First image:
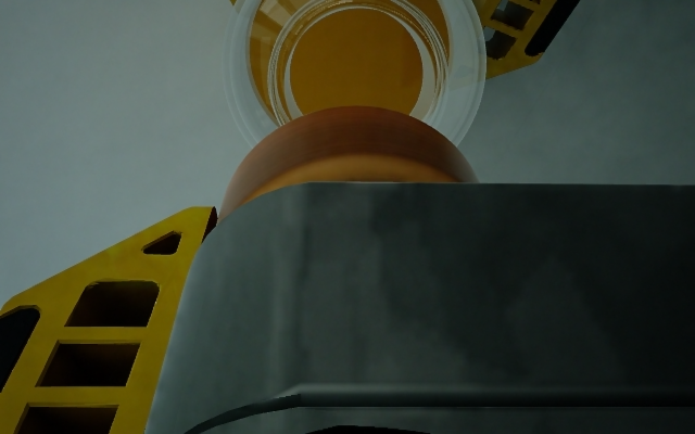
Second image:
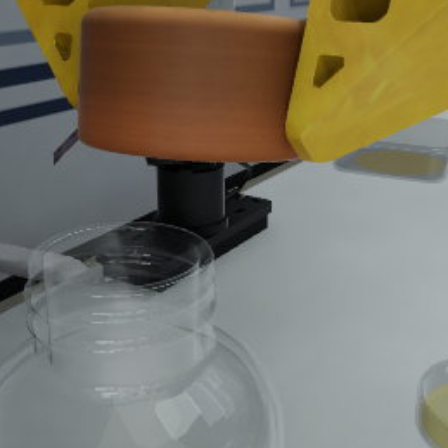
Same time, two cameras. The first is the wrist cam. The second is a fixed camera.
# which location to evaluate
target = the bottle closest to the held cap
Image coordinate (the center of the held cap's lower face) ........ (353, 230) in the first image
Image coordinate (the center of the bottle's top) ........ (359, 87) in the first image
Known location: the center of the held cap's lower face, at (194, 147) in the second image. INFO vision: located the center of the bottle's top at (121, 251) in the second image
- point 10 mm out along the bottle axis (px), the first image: (361, 93)
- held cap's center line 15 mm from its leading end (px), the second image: (198, 76)
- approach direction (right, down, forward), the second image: [0.00, 0.95, 0.32]
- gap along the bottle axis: 15.5 mm
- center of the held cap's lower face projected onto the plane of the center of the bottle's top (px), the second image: (195, 215)
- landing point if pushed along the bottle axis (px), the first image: (351, 207)
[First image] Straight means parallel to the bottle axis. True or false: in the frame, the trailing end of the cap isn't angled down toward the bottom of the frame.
False
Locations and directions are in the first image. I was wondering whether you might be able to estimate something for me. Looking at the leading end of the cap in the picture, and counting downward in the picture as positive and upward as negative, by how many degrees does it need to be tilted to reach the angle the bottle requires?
+9°
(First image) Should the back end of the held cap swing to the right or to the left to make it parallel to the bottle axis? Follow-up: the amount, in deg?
1° left
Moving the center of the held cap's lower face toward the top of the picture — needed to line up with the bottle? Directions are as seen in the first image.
yes
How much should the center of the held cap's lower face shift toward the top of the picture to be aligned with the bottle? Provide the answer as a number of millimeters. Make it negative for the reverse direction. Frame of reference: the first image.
24.8
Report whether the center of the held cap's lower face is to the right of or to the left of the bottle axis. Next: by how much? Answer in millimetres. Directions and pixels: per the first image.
1.6 mm left
